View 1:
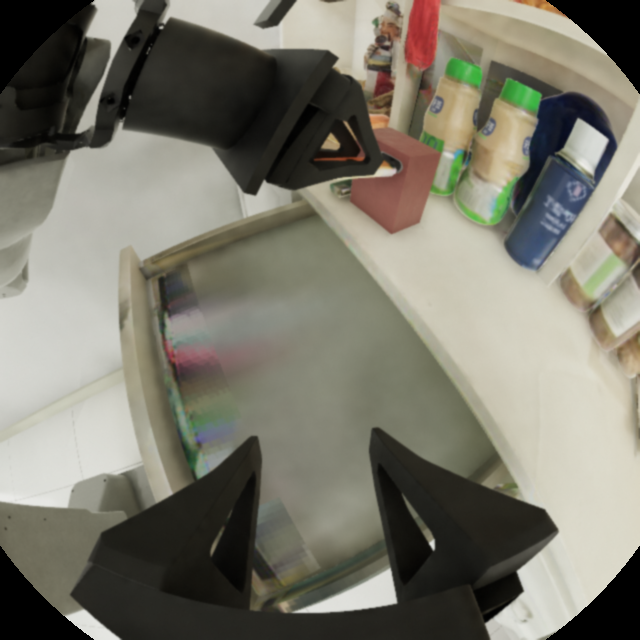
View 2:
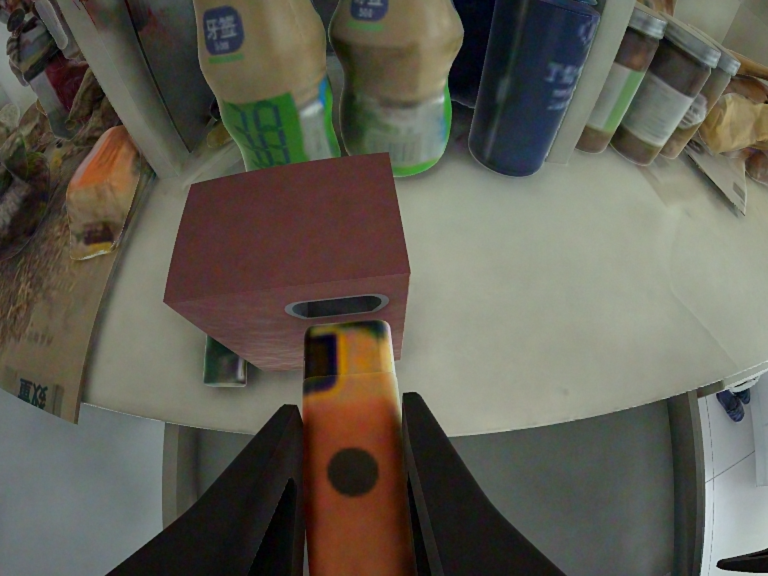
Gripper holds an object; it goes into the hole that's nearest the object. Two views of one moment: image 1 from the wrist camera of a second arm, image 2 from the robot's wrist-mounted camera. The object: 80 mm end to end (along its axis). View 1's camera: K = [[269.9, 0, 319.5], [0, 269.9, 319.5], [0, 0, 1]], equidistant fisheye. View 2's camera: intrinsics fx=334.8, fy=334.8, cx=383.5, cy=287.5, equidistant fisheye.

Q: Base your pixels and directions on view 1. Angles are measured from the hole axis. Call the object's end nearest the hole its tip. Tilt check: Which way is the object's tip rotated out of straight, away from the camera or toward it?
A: The tip is rotated 4.4° away from the camera.
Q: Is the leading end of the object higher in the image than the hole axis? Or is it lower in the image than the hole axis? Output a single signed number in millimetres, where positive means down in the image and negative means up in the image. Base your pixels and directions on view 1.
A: +3.3
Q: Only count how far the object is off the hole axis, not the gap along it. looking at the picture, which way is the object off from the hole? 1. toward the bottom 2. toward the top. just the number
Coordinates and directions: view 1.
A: 1
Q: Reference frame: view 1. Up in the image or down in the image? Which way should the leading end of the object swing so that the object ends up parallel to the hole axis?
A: up
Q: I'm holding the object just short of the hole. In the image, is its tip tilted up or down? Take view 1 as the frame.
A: Down
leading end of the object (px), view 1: [386, 166]
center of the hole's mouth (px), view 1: [390, 162]
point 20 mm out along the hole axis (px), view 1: [372, 165]
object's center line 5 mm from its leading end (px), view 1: [382, 166]
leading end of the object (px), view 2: [346, 329]
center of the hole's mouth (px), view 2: [336, 307]
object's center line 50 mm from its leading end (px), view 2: [360, 532]
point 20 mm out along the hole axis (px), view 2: [342, 383]
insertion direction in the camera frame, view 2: [-0.11, -0.89, 0.44]
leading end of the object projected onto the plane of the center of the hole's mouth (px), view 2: [345, 310]
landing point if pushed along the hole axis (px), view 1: [391, 165]
